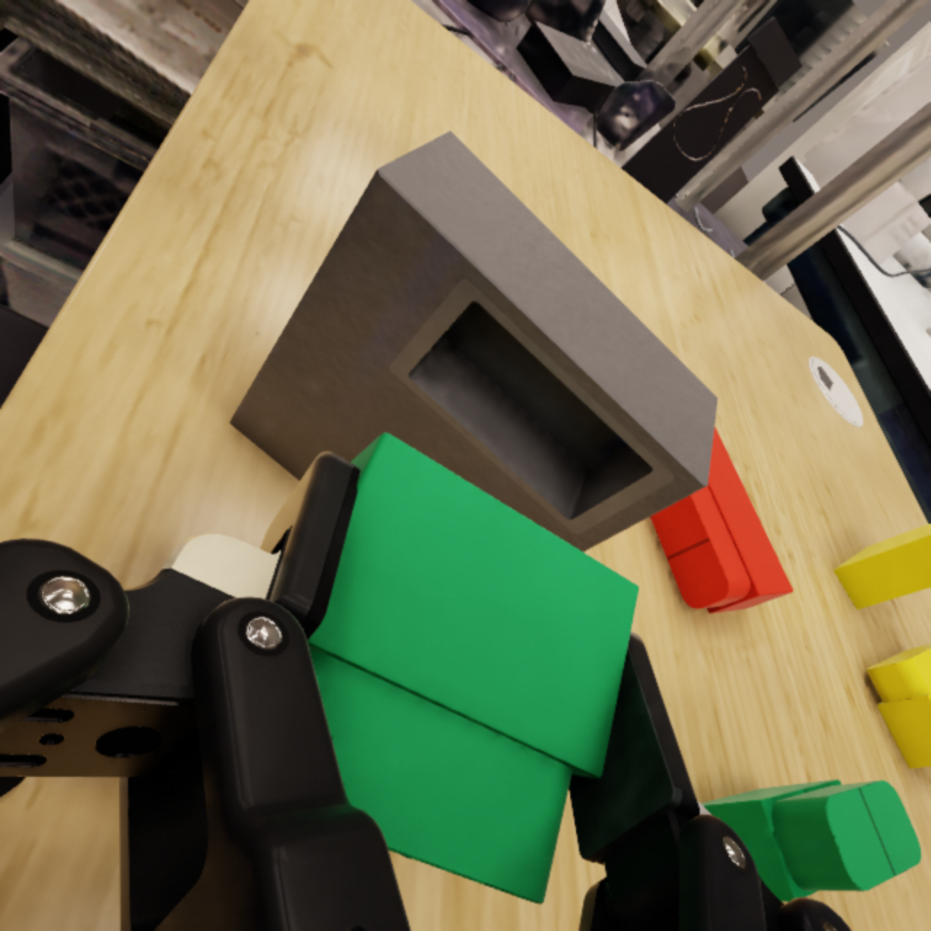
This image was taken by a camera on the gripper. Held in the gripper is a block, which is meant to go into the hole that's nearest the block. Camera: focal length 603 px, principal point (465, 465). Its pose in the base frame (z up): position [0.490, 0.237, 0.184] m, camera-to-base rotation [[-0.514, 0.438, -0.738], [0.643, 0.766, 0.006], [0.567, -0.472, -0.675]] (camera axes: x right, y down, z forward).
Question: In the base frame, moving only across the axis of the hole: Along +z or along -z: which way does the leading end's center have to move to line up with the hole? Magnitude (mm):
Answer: -z, 4 mm
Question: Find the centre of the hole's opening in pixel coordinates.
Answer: (526, 421)
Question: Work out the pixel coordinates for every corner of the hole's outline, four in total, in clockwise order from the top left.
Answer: (473, 298), (655, 470), (569, 521), (406, 375)
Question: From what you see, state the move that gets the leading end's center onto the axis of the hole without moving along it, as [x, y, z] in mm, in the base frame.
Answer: [0.3, -1.4, -4.3]
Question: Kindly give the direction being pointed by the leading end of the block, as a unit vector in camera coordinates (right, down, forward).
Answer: [0.32, -0.81, 0.49]
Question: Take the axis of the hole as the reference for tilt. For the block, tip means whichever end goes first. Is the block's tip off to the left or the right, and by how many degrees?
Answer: The left, 7°
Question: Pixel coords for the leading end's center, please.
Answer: (482, 532)
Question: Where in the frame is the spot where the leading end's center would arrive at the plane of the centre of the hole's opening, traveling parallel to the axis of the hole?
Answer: (540, 416)
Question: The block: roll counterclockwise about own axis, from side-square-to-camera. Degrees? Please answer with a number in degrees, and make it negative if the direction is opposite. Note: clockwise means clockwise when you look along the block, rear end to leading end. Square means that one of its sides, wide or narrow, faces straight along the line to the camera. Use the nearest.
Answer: -25
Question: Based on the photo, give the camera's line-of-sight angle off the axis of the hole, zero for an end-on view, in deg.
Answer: 38°
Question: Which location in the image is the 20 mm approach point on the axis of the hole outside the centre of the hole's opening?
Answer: (503, 465)
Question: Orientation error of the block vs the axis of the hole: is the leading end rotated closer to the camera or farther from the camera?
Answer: Closer
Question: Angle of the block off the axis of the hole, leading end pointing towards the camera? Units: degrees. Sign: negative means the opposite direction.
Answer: 17
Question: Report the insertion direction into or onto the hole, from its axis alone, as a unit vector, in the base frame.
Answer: [-0.98, -0.22, 0.00]
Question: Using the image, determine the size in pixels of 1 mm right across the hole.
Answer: 3.7
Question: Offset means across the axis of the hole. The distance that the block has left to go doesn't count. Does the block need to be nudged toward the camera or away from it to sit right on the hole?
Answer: Away from it
